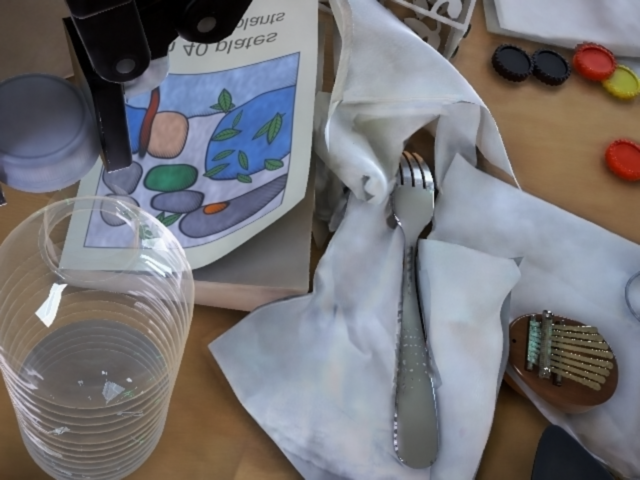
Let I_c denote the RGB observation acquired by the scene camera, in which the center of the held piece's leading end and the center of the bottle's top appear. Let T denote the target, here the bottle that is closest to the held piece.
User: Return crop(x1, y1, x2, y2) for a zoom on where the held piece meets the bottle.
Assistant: crop(0, 80, 280, 360)
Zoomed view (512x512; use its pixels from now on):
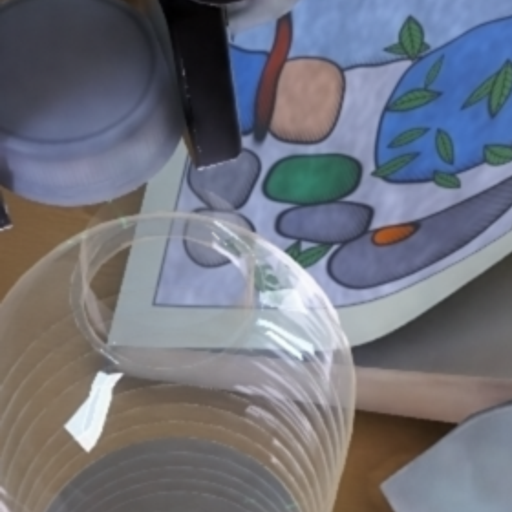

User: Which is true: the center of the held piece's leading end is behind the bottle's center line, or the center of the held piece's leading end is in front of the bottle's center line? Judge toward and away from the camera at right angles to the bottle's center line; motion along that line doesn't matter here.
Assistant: Behind

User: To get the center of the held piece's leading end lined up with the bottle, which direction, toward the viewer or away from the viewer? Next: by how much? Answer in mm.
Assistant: Toward, 15.9 mm

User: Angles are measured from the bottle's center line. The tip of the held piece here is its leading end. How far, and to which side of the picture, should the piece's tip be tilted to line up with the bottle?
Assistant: 6.9° to the left

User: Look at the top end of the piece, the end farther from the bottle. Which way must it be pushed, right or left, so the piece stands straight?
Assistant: Right

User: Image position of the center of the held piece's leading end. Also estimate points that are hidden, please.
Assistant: [78, 116]

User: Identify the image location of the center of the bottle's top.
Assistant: [169, 286]

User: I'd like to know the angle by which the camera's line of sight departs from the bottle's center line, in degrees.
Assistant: 28.9 degrees

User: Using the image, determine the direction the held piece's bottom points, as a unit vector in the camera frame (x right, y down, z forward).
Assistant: [-0.15, 0.44, 0.89]

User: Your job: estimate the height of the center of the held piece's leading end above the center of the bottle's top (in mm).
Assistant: 20.5 mm

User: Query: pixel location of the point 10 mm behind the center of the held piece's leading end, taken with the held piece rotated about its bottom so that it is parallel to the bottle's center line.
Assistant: [73, 71]

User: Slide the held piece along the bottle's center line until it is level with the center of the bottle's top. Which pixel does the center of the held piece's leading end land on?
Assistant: [87, 197]

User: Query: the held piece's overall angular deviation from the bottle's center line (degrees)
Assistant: 7.2 degrees
